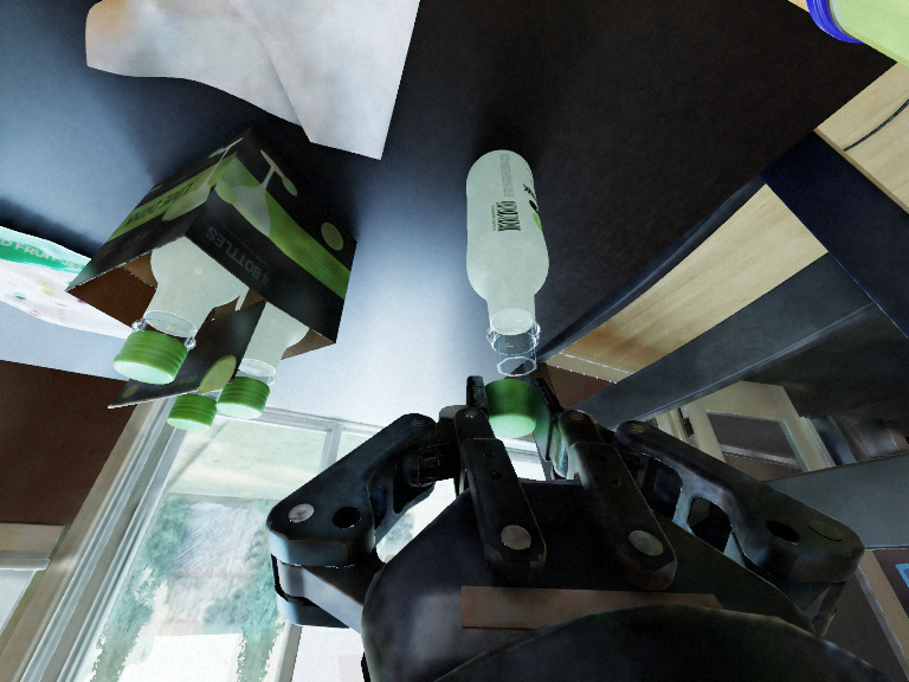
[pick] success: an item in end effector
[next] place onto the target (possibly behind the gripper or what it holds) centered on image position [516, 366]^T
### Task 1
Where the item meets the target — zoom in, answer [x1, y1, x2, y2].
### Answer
[430, 320, 560, 450]
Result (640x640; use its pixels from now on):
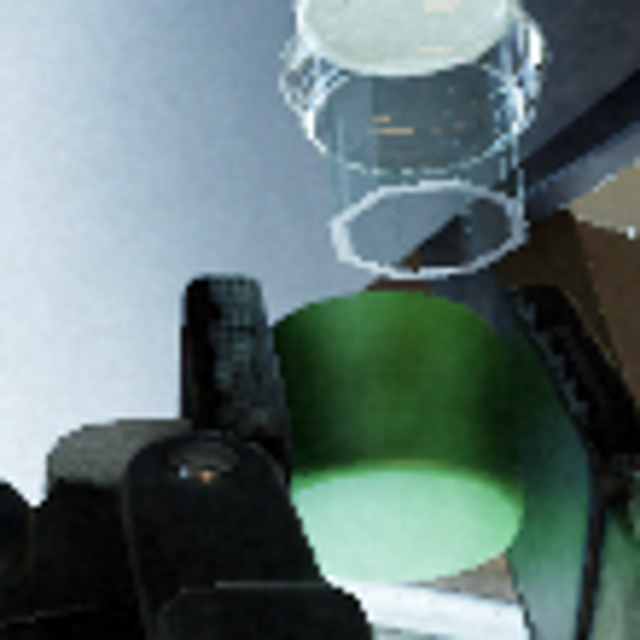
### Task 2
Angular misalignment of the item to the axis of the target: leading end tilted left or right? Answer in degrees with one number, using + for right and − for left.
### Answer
-1
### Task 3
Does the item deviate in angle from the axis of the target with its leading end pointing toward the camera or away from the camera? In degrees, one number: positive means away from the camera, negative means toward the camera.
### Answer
6
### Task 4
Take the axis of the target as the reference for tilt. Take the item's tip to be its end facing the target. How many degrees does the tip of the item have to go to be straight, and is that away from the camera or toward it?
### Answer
6°, toward the camera
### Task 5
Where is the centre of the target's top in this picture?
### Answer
(429, 230)
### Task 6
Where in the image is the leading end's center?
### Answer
(376, 360)
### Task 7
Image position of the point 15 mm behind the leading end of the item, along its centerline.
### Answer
(388, 502)
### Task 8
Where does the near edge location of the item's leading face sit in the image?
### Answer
(367, 287)
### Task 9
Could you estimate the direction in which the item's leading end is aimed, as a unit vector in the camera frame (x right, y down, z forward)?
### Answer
[0.02, -0.77, 0.64]
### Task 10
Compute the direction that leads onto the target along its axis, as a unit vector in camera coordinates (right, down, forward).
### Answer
[0.01, -0.83, 0.56]
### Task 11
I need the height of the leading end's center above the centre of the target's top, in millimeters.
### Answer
13.9 mm
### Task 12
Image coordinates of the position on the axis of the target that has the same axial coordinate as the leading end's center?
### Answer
(441, 356)
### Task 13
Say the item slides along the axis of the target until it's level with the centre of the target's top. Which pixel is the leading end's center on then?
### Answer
(366, 234)
